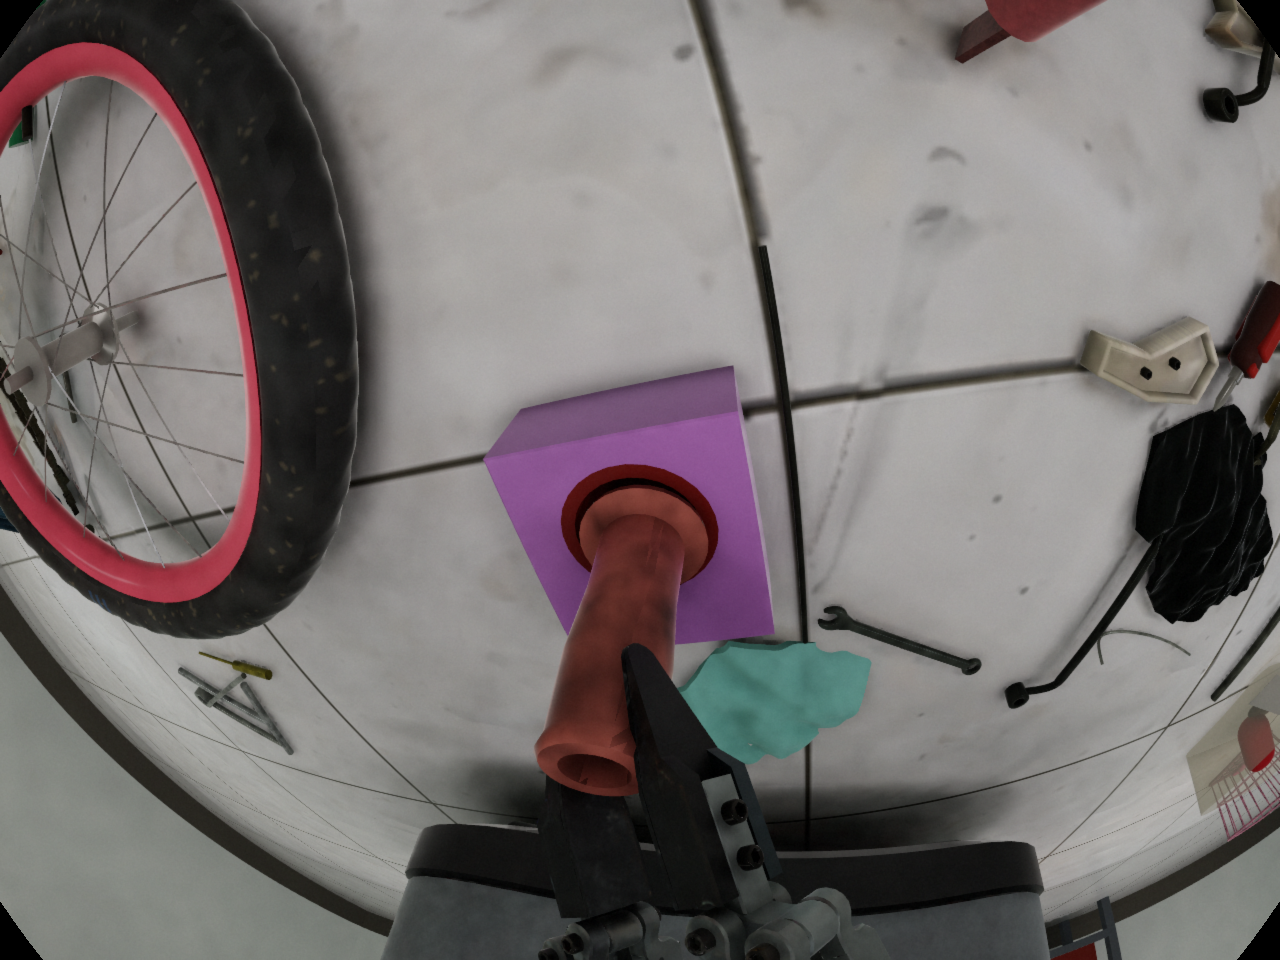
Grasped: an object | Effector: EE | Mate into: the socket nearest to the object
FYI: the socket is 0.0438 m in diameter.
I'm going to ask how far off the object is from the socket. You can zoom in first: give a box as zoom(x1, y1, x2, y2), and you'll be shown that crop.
zoom(450, 430, 880, 860)
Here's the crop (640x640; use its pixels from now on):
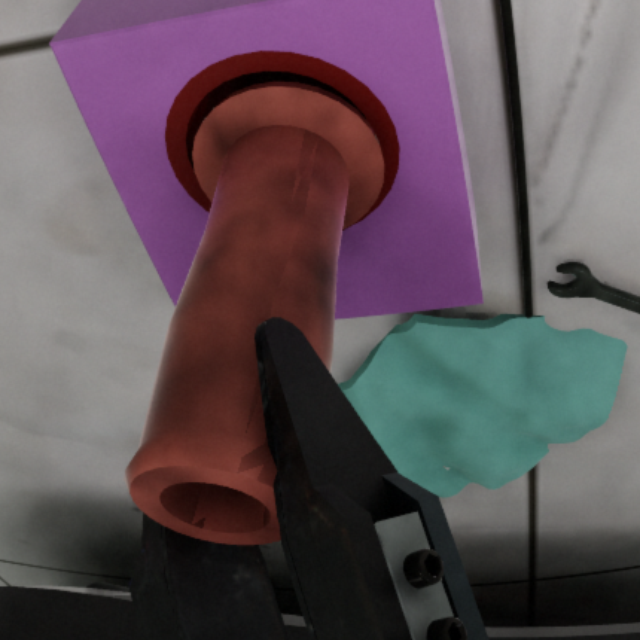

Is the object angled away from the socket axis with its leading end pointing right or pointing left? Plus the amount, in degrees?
0°
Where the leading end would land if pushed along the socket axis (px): (289, 155)
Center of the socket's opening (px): (280, 153)
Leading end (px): (288, 160)

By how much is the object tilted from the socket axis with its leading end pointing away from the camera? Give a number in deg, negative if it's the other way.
0
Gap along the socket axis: 1.7 mm
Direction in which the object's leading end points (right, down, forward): [0.13, -0.52, 0.84]

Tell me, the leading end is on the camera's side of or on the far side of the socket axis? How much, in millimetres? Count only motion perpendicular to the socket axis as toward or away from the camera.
0.1 mm to the far side

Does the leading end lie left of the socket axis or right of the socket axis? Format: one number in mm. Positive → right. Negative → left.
+2.2

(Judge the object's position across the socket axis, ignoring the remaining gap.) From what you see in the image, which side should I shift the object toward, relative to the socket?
The left
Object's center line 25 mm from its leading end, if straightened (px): (274, 236)
